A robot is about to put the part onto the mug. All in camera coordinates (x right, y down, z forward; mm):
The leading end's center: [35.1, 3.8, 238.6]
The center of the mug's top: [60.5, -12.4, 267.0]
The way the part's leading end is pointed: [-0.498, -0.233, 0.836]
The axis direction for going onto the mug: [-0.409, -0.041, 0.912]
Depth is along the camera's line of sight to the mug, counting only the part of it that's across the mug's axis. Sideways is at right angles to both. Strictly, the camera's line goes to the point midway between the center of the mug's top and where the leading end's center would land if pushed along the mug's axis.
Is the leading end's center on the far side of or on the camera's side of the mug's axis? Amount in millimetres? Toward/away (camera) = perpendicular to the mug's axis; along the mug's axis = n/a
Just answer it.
34.3 mm to the camera's side
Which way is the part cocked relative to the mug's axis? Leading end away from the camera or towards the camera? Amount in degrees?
6.9° towards
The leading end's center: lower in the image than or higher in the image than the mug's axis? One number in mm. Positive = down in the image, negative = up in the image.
+16.6
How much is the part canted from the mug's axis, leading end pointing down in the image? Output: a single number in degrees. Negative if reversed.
-10.9
